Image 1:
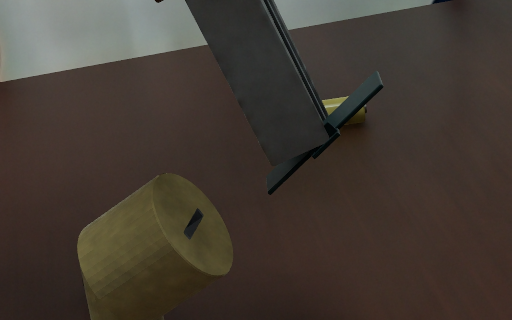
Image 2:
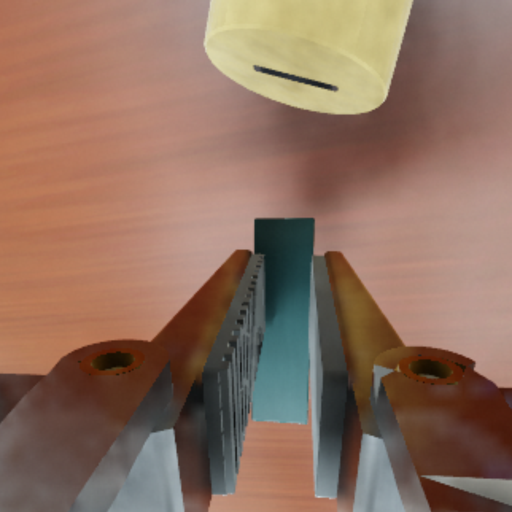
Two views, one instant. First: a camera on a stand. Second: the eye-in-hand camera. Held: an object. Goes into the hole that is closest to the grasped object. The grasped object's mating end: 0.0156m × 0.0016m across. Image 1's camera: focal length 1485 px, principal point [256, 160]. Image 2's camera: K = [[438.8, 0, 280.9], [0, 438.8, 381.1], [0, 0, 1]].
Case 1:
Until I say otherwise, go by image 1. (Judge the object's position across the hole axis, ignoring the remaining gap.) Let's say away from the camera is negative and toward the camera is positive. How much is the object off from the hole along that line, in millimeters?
-5 mm
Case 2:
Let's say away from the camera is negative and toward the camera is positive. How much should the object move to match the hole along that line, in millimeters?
+5 mm
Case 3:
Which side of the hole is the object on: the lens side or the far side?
the far side
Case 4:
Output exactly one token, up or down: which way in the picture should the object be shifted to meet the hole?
up
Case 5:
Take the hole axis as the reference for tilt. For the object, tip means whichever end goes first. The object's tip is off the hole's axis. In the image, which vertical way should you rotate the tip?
Up
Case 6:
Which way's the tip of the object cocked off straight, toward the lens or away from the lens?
Toward
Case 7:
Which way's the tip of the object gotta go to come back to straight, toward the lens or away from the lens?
Away
